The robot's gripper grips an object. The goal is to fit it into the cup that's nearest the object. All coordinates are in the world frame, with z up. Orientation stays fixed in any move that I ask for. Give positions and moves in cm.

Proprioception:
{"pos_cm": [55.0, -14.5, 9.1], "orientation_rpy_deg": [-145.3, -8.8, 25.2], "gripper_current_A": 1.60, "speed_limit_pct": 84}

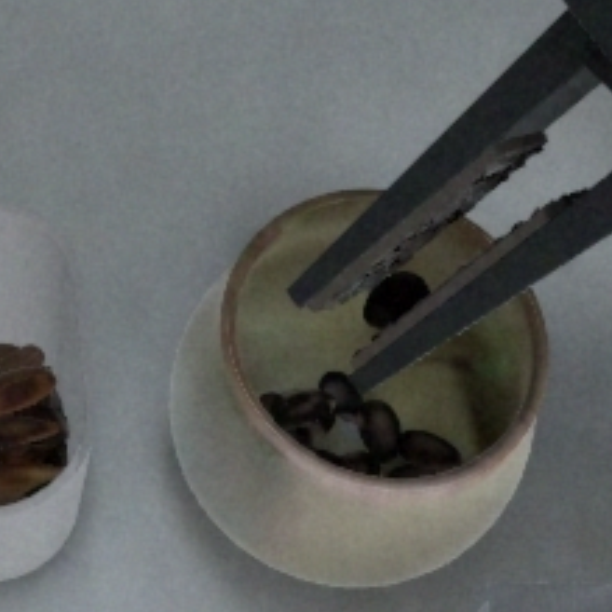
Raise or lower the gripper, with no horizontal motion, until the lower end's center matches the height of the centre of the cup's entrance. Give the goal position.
[55.0, -14.5, 8.5]
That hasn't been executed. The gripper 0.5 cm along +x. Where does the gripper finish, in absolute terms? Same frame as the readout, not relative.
[55.5, -14.5, 9.1]
